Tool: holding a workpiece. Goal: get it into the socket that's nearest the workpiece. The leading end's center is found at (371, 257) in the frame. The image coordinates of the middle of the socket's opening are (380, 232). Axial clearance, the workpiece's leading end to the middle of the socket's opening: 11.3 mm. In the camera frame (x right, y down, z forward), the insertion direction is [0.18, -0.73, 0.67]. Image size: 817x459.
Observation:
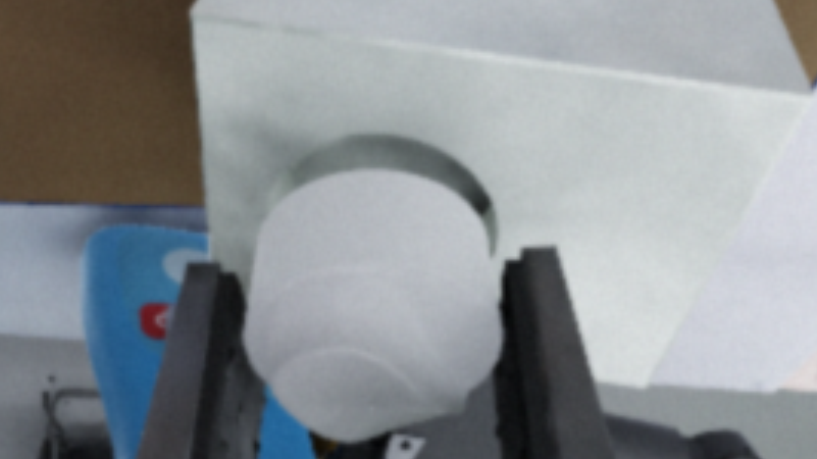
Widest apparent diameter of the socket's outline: 232 px
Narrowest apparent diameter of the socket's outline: 176 px
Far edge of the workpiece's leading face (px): (356, 326)
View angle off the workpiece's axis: 47.3°

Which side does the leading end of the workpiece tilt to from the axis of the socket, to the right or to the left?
Left

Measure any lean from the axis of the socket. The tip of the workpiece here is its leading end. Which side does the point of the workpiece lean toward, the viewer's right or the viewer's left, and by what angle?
The viewer's left, 8.5°

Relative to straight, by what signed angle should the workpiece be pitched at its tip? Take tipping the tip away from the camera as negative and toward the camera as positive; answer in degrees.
-3.6°

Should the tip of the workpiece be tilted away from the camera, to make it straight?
Yes
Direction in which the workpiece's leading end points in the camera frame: [0.04, -0.79, 0.62]

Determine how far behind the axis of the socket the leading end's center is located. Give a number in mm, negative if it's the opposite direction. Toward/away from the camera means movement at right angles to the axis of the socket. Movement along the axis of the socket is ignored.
-5.1

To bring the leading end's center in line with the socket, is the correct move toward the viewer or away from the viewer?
Away
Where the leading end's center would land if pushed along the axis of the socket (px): (382, 205)
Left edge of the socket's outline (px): (267, 209)
